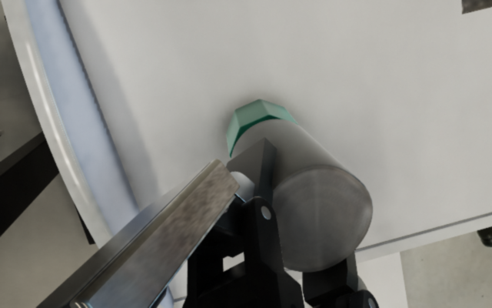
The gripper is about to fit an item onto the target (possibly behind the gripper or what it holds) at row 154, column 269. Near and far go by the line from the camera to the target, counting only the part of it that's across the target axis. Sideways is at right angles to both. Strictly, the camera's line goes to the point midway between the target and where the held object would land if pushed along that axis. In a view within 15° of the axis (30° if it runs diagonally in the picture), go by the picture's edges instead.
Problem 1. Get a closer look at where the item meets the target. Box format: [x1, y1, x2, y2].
[190, 90, 350, 250]
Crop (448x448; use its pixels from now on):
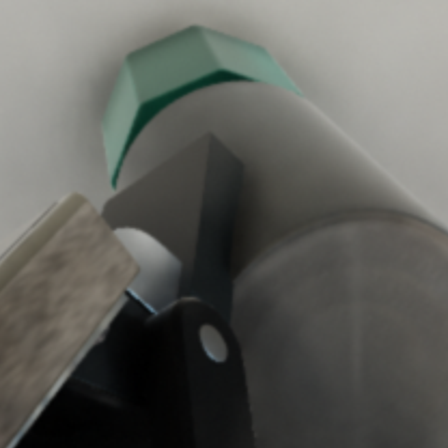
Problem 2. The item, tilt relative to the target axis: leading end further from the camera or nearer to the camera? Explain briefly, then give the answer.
Leading end at (232, 196)
50 mm back along its center line: (322, 327)
If it were straight, that would be at (286, 318)
The difference has a component of 22.7 px further from the camera
At about 6.5 px/mm, that's 22.7 / 6.5 = 3.5 mm
Its rear end leans asin(3.5 / 50) = 4° that way, so its leading end points nearer to the camera
Final answer: Nearer
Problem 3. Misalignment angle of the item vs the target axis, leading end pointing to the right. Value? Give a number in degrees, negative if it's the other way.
-5
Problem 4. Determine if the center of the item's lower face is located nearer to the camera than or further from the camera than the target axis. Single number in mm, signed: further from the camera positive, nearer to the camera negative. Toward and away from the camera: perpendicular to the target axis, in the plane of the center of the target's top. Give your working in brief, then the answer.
Leading end at (232, 196), target at (224, 178)
Gap along the axis ≈ 2.8 mm
Pushed straight on, it lands at (230, 190)
Its miss has a component of 13.5 px further from the camera
Scale that way ≈ 5.23 px/mm
Offset = 13.5 / 5.23 = 2.6 mm
Final answer: 2.6
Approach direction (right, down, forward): [-0.09, -0.32, 0.94]
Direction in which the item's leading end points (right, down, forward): [-0.19, -0.35, 0.92]
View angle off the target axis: 21°
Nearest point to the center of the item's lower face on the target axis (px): (226, 184)
